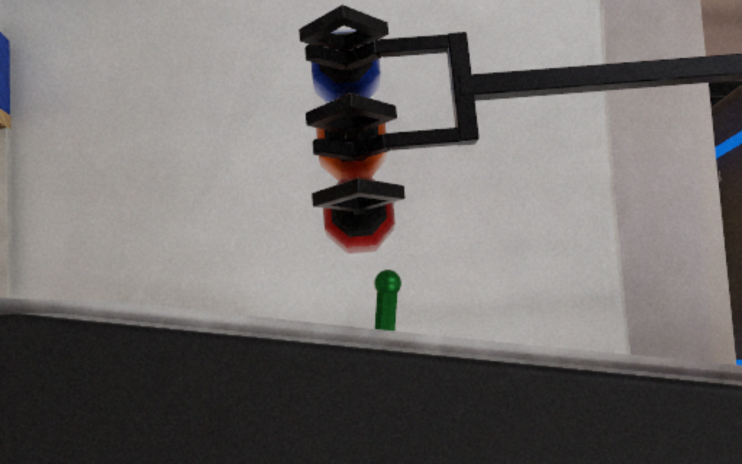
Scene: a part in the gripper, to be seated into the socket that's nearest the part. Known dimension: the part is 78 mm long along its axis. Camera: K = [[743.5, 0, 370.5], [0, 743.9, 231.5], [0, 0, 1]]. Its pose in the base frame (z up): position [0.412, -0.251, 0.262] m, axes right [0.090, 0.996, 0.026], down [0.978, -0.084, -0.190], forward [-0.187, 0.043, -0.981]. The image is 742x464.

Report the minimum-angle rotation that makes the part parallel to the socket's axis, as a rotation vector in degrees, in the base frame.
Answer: [0, -10, 9]
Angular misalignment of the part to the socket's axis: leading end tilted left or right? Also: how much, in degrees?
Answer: 9 degrees right
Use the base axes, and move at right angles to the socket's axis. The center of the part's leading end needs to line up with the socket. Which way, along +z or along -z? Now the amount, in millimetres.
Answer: 2.5 mm -z
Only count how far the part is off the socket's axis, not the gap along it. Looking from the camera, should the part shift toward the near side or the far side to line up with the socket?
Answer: Far side
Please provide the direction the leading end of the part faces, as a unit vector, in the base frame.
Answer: [-0.97, 0.15, 0.20]
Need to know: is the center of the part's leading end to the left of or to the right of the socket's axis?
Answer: Right
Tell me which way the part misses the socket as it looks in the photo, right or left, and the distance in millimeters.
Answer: Right, 4.7 millimeters
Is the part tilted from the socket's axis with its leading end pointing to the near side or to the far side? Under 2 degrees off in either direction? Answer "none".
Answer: Near side
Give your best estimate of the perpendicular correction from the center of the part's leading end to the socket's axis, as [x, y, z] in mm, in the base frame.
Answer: [-0.1, -4.6, -2.5]
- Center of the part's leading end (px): [388, 269]
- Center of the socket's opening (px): [351, 122]
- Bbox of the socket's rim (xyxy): [323, 112, 380, 130]
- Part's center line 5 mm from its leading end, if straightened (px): [391, 294]
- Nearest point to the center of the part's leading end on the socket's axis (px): [365, 273]
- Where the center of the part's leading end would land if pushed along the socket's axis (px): [374, 116]
